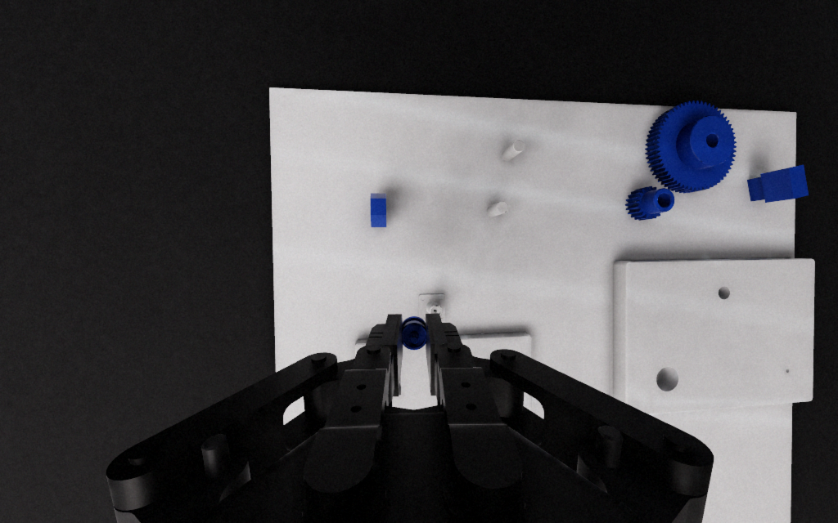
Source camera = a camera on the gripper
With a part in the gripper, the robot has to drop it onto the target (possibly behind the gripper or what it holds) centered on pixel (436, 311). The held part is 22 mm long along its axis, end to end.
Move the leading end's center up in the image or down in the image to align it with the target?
up

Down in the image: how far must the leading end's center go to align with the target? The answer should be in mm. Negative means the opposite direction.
-4.0

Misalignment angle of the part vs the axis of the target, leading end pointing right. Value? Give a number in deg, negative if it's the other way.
+6

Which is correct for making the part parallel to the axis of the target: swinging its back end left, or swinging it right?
right

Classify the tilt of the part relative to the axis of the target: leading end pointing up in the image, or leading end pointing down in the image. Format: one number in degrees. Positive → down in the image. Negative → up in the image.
+1

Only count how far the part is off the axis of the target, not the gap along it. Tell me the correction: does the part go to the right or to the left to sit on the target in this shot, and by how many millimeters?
To the right, 16.5 millimeters

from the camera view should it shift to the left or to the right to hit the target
to the right

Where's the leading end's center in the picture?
[414, 329]

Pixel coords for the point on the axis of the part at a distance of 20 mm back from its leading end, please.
[414, 339]

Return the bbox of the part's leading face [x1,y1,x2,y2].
[400, 316, 427, 343]

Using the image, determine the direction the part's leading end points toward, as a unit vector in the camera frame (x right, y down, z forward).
[-0.02, -0.01, 1.00]

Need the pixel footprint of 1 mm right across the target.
1.6

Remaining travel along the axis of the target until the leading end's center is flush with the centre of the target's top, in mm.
Hard to tell when looking along the axis: roughly 17 to 37 mm. A look from the side would help.

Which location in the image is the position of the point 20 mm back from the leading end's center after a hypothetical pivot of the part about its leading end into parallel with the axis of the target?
[418, 339]

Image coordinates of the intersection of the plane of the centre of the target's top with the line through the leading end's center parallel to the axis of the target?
[409, 318]
